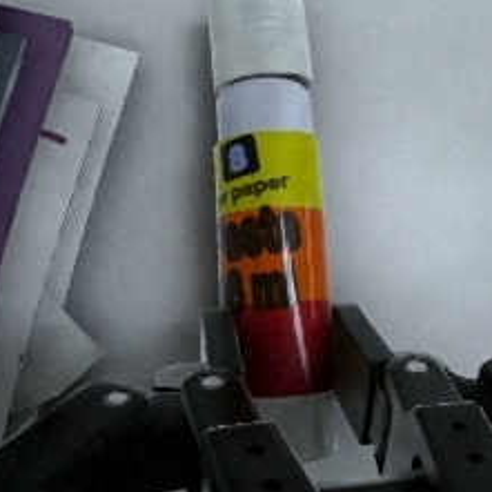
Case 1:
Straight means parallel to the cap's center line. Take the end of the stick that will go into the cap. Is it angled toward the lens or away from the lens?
Away from the lens

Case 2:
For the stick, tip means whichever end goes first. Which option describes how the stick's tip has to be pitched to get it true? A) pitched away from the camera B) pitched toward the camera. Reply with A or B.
B
